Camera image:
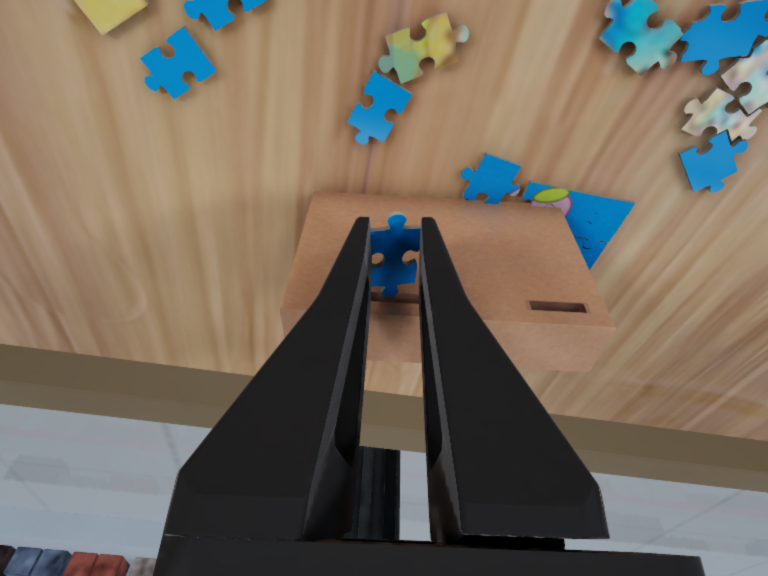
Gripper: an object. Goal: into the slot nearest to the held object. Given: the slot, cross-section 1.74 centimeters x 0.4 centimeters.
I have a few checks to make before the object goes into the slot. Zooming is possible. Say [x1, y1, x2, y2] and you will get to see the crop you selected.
[340, 180, 500, 340]
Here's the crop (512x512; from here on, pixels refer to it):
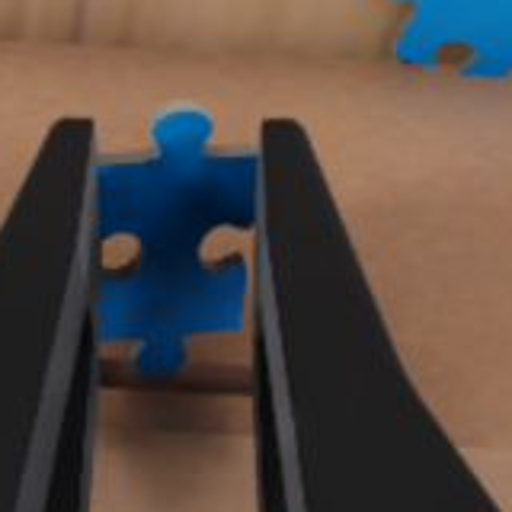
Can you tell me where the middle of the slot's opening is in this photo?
(184, 377)
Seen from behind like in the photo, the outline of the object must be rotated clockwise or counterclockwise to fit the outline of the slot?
clockwise
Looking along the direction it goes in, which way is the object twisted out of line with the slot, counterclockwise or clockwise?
It's twisted 13° counterclockwise out of line.
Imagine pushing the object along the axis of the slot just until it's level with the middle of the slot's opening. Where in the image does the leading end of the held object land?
(157, 376)
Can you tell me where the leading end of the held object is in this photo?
(157, 368)
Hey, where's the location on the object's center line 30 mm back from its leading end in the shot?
(182, 105)
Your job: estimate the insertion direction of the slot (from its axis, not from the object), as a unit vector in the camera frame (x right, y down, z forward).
[-0.04, 0.72, 0.69]
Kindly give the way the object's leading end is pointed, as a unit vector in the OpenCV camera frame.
[-0.06, 0.74, 0.67]
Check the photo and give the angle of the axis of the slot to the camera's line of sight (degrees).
45 deg
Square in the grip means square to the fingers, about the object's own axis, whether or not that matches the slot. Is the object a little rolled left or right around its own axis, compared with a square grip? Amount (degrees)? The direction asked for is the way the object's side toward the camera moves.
right, 14 deg
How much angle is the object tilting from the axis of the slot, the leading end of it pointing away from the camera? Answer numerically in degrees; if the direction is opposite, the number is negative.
-2
